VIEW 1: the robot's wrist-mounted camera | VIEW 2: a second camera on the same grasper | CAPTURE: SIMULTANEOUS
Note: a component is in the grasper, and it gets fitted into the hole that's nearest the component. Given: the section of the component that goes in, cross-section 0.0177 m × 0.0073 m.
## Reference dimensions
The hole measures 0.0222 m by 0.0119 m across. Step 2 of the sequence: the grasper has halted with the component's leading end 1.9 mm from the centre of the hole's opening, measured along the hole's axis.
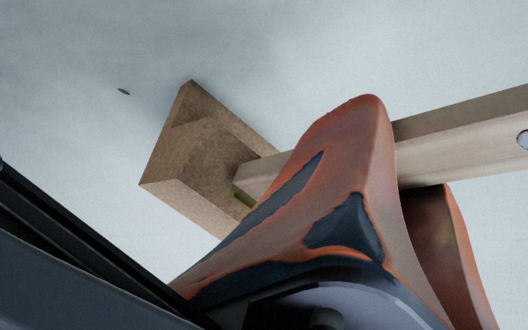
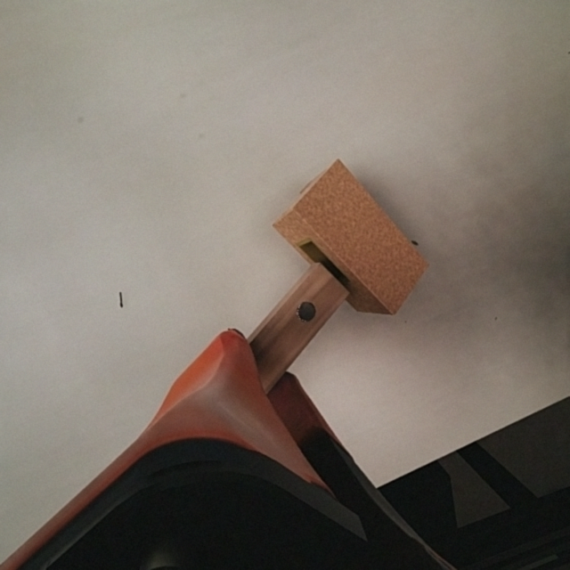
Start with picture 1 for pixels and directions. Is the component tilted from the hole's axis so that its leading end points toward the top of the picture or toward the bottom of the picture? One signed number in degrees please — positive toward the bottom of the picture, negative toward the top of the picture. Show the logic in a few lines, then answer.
Leading end at (255, 188)
50 mm back along its center line: (376, 161)
If it were straight, that would be at (371, 175)
The difference has a component of 13.7 px toward the top of the picture
At about 3.95 px/mm, that's 13.7 / 3.95 = 3.5 mm
Its rear end leans asin(3.5 / 50) = 4° that way, so its leading end points toward the bottom of the picture
So: 4

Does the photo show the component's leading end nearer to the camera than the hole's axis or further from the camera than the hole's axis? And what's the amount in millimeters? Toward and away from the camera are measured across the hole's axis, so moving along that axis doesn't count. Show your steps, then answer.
Picture 1: leading end at (255, 188), hole at (265, 198)
Picture 2: leading end at (331, 277), hole at (324, 263)
Let g be the gap along the axis, d the offset away from picture 1's camera, and s the offset downward in picture 1
s ≈ -3.6 mm
In picture 1 it looks -2.9 mm out along the axis: 0.6 g + 0.8 d + 0.01 s = -2.9
In picture 2 it looks 2.4 mm out along the axis: 0.92 g + 0.13 d - 0.37 s = 2.4
Solving: g = 1.9 mm, d = -5.0 mm
So: Nearer, 5.0 mm

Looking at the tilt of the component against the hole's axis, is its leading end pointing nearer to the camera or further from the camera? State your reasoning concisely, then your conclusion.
Leading end at (255, 188)
50 mm back along its center line: (376, 161)
If it were straight, that would be at (371, 175)
The difference has a component of 7.3 px further from the camera
At about 2.7 px/mm, that's 7.3 / 2.7 = 2.7 mm
Its rear end leans asin(2.7 / 50) = 3° that way, so its leading end points nearer to the camera
So: Nearer

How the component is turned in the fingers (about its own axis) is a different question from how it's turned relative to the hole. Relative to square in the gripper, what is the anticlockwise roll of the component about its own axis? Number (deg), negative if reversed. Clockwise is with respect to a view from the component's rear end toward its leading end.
6

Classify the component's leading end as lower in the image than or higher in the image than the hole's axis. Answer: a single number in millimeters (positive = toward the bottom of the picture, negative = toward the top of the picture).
-3.6

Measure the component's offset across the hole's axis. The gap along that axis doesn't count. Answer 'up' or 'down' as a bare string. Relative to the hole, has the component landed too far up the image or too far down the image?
up
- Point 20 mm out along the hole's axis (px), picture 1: (304, 195)
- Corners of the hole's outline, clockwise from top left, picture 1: (248, 164), (294, 200), (281, 231), (233, 195)
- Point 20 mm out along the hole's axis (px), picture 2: (293, 301)
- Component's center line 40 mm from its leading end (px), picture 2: (265, 356)
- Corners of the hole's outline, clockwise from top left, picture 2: (298, 246), (311, 240), (350, 281), (335, 283)
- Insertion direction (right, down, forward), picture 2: [0.62, -0.74, 0.25]
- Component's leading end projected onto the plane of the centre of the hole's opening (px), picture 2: (334, 274)
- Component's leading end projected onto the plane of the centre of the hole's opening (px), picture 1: (252, 188)

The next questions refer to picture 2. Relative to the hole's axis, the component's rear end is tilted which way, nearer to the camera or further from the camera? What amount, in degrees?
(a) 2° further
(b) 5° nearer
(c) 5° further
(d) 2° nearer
c

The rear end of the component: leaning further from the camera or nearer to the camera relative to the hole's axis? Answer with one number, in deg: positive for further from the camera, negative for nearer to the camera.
5
